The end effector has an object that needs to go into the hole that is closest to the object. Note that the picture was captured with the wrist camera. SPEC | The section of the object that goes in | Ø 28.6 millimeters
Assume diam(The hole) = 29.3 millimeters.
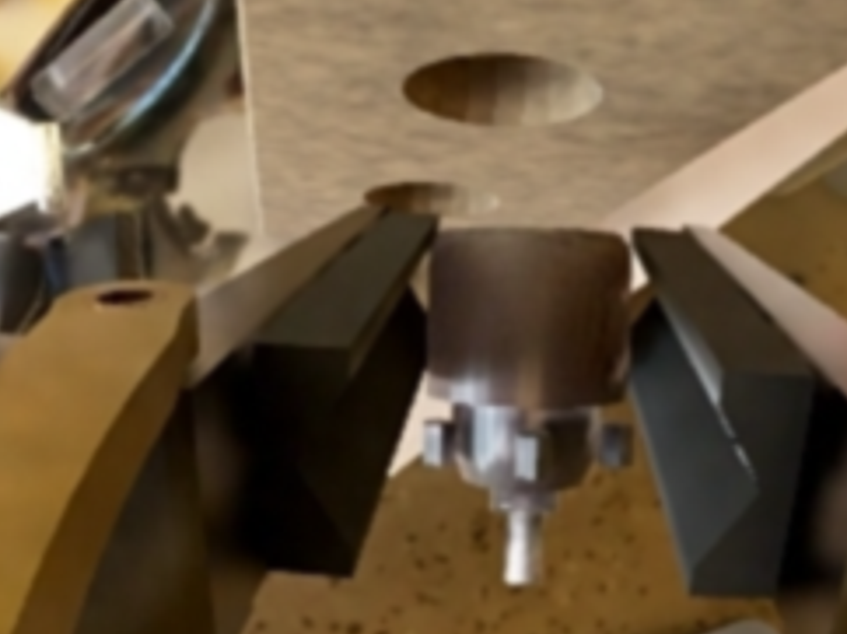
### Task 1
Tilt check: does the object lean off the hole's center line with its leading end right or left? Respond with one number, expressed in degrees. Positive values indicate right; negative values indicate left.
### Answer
0
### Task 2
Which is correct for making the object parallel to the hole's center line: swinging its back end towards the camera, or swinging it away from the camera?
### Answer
towards
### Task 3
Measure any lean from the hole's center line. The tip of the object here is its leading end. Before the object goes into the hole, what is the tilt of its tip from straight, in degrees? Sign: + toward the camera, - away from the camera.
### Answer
+9°
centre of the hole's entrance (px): x=501, y=93
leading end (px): x=531, y=233
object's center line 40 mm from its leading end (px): x=524, y=509
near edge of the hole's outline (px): x=501, y=53
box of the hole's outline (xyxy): [401, 53, 601, 126]
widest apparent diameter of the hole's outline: 200 px
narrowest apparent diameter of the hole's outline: 73 px
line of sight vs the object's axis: 86 degrees
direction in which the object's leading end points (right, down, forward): [0.02, -0.99, -0.10]
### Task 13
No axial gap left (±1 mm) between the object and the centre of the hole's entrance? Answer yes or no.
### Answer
no
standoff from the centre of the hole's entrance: 21.4 mm
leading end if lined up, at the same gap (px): x=496, y=233
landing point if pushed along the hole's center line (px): x=535, y=93
